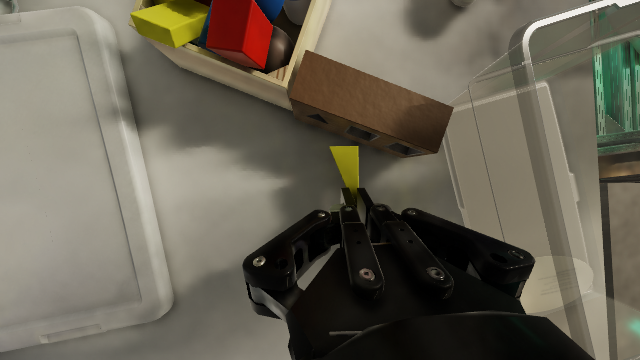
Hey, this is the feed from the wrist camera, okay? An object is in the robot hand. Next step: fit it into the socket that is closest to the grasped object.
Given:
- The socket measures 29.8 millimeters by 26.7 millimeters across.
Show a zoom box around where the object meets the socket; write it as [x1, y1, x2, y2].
[280, 100, 390, 210]
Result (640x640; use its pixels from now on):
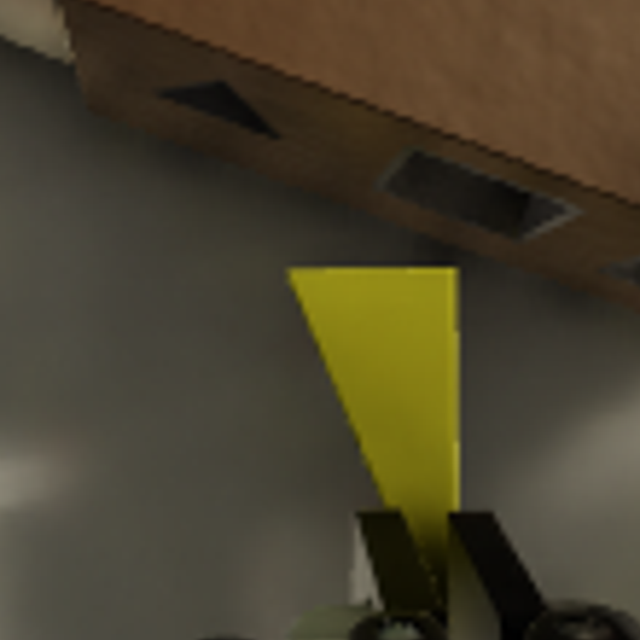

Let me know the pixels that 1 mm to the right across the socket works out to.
5.9

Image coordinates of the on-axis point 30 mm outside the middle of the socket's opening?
[411, 364]

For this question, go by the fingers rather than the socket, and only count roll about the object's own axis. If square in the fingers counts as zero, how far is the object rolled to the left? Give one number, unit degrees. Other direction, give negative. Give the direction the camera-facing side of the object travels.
8

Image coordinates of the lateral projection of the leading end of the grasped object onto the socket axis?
[429, 313]

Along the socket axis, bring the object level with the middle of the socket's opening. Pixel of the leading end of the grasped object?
[414, 162]

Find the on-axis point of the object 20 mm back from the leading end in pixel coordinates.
[371, 406]

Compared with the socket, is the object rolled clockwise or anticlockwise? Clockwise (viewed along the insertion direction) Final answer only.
anticlockwise

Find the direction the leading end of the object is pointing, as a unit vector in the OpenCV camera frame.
[0.00, -1.00, 0.00]

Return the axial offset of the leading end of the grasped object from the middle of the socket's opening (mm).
21

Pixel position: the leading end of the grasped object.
[372, 283]

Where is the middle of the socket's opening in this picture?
[469, 198]

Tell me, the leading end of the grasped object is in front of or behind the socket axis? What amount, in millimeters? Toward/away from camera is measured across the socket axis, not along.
Can't tell exactly from this view: somewhere between 14 mm in front and 1 mm behind. I'd look again from closer, or from another side.

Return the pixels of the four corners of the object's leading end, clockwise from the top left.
[286, 269], [456, 266], [447, 294], [302, 297]

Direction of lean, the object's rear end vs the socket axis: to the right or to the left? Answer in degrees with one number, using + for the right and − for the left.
19

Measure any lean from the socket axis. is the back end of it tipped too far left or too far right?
right
